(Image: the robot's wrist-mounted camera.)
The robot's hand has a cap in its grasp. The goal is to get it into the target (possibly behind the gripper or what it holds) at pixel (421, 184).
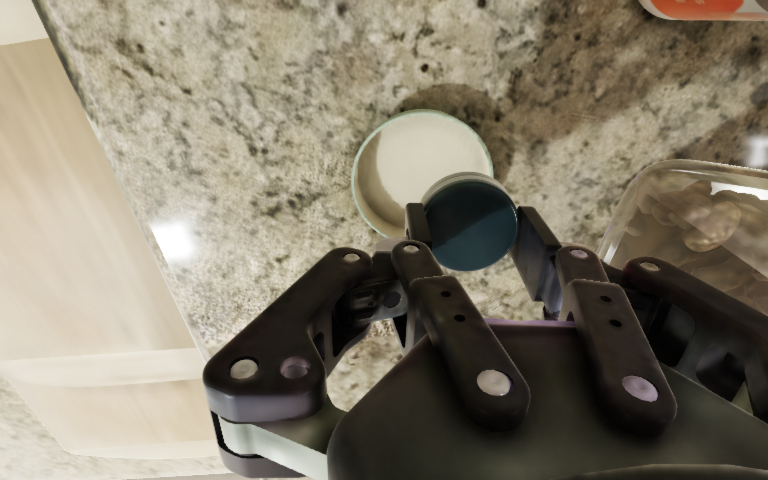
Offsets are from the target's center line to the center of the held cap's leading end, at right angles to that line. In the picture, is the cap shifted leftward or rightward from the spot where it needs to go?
It's shifted rightward.
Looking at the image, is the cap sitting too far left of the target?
No
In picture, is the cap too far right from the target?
Yes
